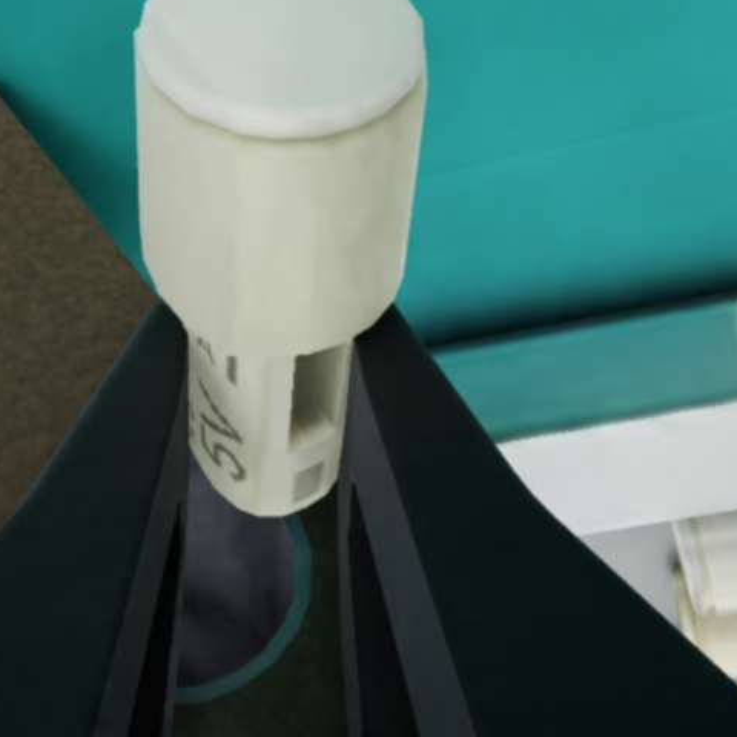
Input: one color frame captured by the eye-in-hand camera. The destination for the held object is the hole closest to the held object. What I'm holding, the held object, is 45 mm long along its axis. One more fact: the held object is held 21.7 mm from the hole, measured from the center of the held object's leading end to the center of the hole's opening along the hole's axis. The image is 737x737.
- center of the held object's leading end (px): x=262, y=443
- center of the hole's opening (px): x=173, y=567
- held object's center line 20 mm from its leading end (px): x=270, y=279
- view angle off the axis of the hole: 31 degrees
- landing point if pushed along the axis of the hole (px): x=256, y=588

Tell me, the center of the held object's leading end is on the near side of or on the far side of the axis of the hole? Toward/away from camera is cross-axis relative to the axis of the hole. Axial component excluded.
near side

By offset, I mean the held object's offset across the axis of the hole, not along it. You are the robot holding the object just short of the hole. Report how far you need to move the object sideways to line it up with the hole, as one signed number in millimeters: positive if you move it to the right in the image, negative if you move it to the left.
-7.7 mm
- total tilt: 0 degrees
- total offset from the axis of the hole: 8.0 mm
